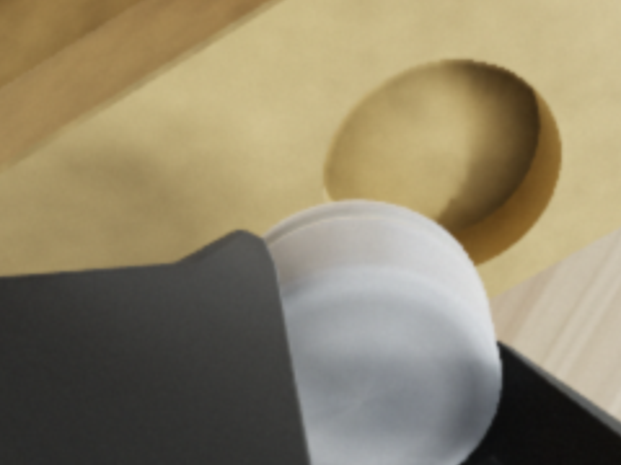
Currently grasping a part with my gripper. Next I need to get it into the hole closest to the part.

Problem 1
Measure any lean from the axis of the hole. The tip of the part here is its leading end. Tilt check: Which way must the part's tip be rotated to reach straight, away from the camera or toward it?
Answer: The tip must be rotated 11° toward the camera.
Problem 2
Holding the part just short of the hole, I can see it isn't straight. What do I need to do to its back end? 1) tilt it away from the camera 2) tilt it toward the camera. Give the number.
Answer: 1
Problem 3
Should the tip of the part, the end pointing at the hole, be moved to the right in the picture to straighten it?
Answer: No
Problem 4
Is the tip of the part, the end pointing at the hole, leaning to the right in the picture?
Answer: Yes
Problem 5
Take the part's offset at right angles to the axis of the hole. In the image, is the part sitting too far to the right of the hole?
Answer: No
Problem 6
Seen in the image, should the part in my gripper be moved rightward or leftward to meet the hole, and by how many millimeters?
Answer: Rightward, 16.5 mm
